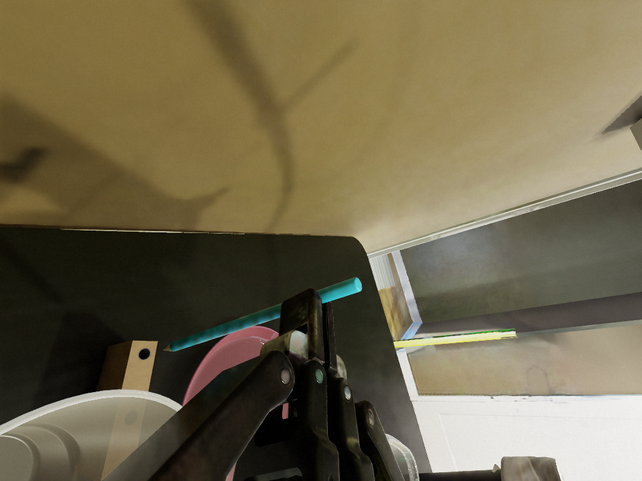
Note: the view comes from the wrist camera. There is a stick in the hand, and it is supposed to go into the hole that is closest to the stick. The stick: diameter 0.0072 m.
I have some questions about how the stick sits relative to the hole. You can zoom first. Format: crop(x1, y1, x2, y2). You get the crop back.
crop(100, 300, 200, 400)
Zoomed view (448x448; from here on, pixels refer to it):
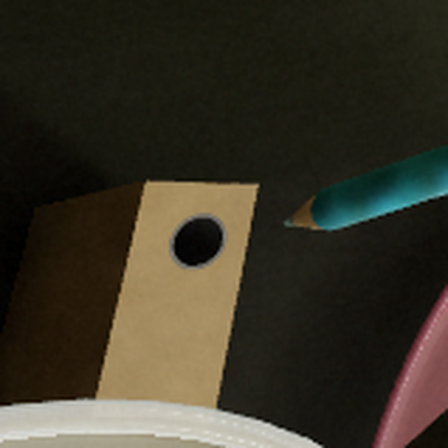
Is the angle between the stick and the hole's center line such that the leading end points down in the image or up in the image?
Down
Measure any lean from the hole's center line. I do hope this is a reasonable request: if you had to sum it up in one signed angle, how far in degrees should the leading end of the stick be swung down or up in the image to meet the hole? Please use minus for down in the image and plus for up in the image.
+4°
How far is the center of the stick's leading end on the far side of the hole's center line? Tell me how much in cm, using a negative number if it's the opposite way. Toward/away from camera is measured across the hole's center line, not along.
0.53
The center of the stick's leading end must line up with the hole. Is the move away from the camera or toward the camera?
Toward
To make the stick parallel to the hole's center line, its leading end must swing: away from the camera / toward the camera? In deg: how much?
Away, 1°
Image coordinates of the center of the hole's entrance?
(198, 241)
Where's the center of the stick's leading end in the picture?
(286, 223)
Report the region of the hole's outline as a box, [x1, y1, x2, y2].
[173, 217, 222, 265]
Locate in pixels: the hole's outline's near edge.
(173, 246)
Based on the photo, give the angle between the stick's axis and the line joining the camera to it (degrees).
28°
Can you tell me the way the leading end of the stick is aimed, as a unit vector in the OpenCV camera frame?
[-0.81, 0.37, 0.46]
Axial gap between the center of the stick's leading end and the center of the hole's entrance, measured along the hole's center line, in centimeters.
1.99 cm
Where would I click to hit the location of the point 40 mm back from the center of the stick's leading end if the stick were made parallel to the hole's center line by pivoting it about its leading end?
(416, 199)
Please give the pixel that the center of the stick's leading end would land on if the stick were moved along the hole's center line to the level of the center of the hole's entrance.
(230, 233)
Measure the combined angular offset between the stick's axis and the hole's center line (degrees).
5°
